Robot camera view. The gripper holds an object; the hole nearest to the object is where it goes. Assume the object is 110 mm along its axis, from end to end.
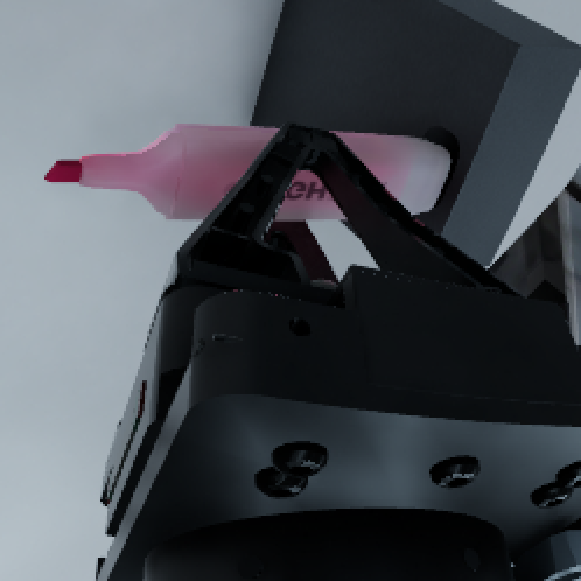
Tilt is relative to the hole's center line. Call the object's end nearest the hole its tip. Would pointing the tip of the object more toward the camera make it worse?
Yes
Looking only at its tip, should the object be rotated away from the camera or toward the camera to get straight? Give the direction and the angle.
Away from the camera, 7.8°
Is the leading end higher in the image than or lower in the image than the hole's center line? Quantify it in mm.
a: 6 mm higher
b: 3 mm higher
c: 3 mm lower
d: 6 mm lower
c
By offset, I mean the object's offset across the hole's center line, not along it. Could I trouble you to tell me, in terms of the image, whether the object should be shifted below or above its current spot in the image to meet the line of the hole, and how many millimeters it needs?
Above, 3 mm
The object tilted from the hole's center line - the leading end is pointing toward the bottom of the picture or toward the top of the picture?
down
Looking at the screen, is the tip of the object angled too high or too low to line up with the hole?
Too low
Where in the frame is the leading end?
(434, 178)
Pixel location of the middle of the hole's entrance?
(432, 168)
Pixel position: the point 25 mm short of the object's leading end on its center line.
(365, 177)
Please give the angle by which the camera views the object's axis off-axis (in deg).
48.6
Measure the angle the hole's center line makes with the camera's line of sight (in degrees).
40.4
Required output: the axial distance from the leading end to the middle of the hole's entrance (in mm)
2
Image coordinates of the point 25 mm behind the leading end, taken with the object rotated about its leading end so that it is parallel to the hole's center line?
(374, 189)
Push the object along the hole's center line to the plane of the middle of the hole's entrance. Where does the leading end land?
(439, 177)
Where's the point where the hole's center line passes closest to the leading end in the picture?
(427, 169)
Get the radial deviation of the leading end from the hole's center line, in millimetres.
4
